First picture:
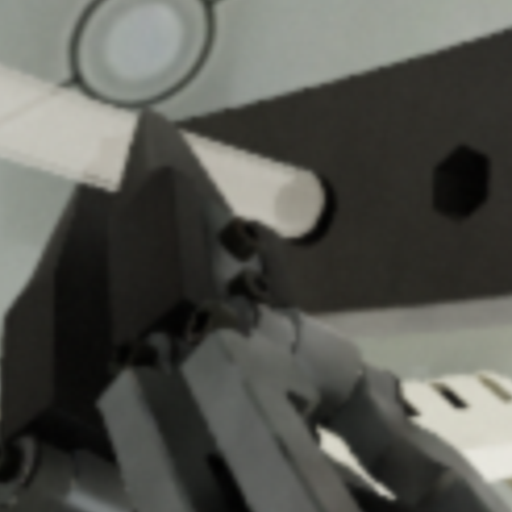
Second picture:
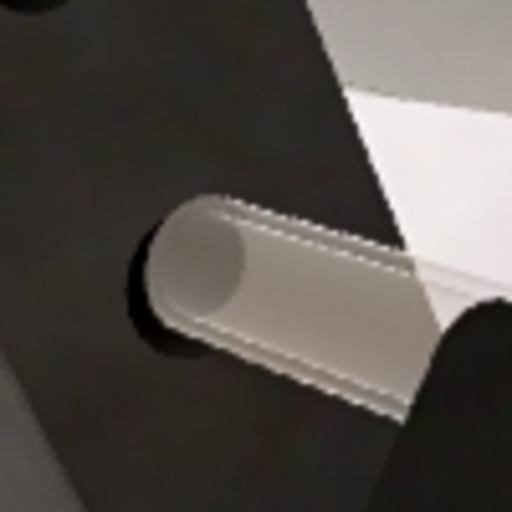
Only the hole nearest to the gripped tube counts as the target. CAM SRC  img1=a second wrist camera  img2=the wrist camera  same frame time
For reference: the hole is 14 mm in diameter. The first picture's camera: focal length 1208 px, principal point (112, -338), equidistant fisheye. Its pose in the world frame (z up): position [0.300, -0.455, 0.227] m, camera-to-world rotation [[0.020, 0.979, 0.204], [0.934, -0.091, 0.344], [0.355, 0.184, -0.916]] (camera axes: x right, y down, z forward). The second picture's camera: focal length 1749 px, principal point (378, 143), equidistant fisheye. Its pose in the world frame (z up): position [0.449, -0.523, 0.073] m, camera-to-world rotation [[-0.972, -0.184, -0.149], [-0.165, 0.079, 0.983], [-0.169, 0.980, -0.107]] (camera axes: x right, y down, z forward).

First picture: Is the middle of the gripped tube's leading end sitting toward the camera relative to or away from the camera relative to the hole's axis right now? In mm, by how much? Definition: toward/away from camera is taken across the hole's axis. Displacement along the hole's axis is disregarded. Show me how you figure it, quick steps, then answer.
The first picture: leading end at (295, 203), hole at (309, 210)
The second picture: leading end at (203, 265), hole at (189, 286)
Let g be the gap along the axis, d the offset away from the first picture's camera, and s the offset downward in the first picture
s ≈ -0.7 mm
In the first picture it looks 2.8 mm out along the axis: 0.75 g + 0.67 d = 2.8
In the second picture it looks -2.1 mm across the axis (down is positive): -0.91 d + 0.41 s = -2.1
Solving: g = 2.0 mm, d = 2.0 mm
Answer: Away, 2.0 mm

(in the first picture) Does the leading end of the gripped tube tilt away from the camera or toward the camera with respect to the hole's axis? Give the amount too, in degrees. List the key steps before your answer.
If it were straight, the gripped tube would be seen about 49° from end-on
It's seen about 40° from end-on
Its tail end leans 49 - 40 = 9° toward the camera, so its leading end points away from the camera
Answer: Away, 9°
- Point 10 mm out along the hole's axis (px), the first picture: (268, 201)
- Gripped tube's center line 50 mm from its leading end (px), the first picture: (95, 143)
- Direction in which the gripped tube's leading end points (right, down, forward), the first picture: [0.72, 0.48, 0.51]
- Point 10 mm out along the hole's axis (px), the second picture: (251, 296)
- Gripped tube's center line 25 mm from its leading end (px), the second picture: (388, 330)
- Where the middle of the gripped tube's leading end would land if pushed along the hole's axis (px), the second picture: (191, 263)
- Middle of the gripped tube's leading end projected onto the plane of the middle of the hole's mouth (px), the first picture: (303, 205)
